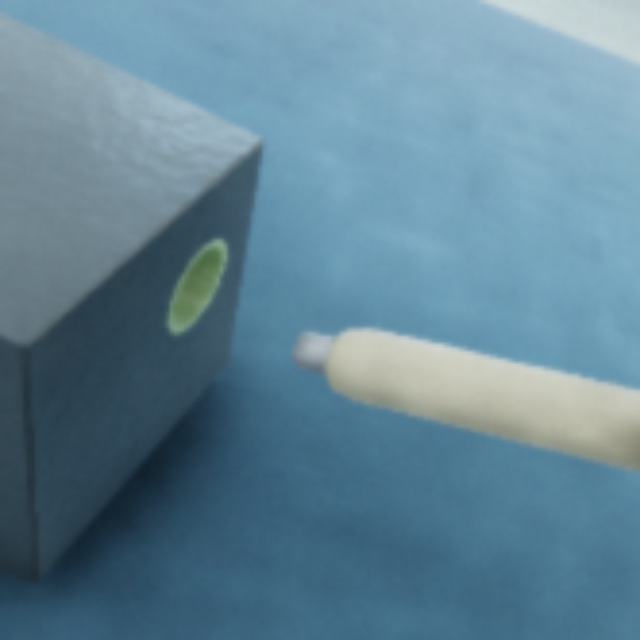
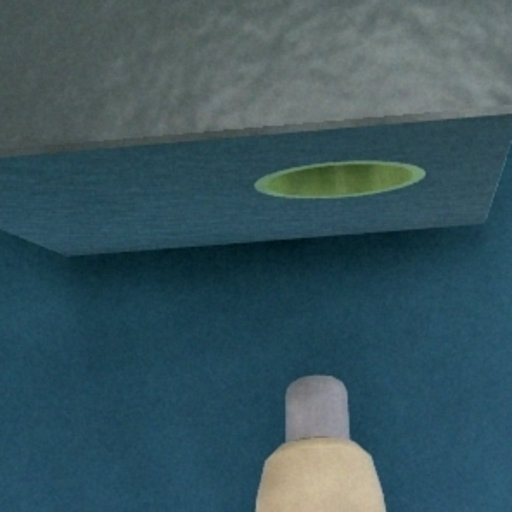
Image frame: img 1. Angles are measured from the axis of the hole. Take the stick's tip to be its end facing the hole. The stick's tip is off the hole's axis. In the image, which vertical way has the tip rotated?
Down

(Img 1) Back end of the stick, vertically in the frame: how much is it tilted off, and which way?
11.0°, up

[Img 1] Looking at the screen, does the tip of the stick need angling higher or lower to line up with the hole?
Higher

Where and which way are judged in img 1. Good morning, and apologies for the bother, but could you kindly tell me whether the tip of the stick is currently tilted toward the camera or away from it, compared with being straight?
Away

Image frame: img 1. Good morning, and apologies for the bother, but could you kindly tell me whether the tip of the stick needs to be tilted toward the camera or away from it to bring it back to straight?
Toward

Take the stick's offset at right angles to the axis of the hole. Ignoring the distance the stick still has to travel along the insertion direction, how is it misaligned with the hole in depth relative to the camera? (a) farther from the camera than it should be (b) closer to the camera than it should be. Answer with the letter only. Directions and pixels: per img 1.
b

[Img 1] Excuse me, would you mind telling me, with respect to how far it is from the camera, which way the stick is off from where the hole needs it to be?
Too near the camera

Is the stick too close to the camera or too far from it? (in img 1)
Too close

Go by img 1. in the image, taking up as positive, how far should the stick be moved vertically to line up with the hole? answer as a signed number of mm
+2 mm

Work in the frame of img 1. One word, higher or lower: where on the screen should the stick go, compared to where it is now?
higher
